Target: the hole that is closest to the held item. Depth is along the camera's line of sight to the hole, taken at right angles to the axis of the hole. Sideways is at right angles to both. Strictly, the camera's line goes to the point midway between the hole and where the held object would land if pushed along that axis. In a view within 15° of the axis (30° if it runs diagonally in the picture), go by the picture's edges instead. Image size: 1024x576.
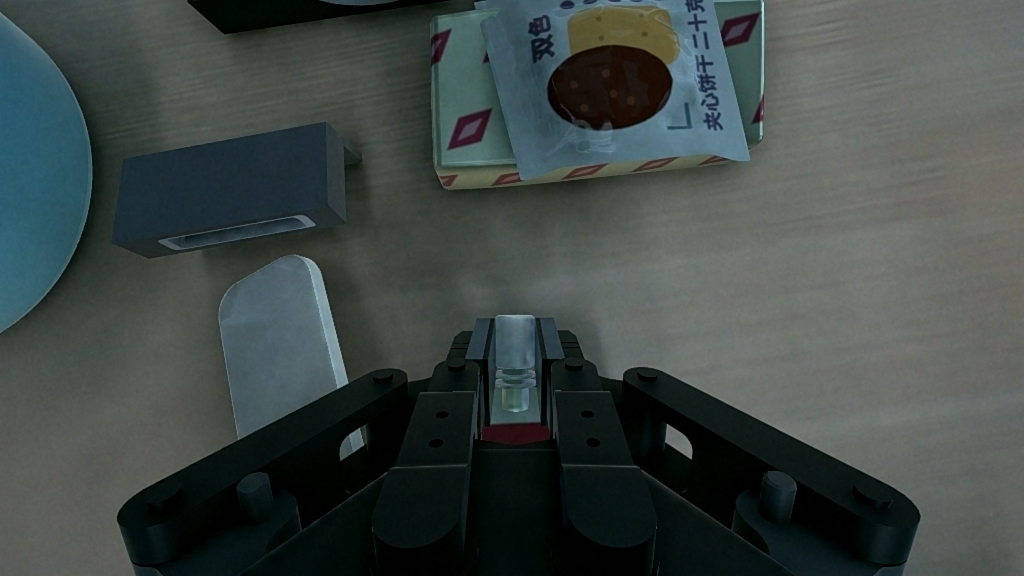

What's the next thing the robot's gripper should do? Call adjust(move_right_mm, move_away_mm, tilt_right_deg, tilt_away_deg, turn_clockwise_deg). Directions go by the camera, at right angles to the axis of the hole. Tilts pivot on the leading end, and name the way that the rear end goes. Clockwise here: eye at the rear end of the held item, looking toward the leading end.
adjust(-9.4, -14.4, -10, 6, 16)
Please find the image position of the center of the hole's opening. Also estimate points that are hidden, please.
(237, 233)
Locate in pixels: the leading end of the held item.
(263, 271)
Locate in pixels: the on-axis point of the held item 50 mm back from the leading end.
(286, 384)
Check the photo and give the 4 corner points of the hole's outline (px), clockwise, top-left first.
(165, 239), (295, 216), (307, 226), (183, 248)
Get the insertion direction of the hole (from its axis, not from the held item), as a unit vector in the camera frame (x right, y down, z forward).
[-0.15, -0.94, 0.31]
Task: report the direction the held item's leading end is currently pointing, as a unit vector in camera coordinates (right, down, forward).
[-0.35, -0.89, 0.29]
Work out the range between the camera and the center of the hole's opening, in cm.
20.3 cm
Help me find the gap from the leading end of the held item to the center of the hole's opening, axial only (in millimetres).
9.9 mm
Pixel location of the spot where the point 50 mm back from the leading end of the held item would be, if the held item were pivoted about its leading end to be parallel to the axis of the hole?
(260, 390)
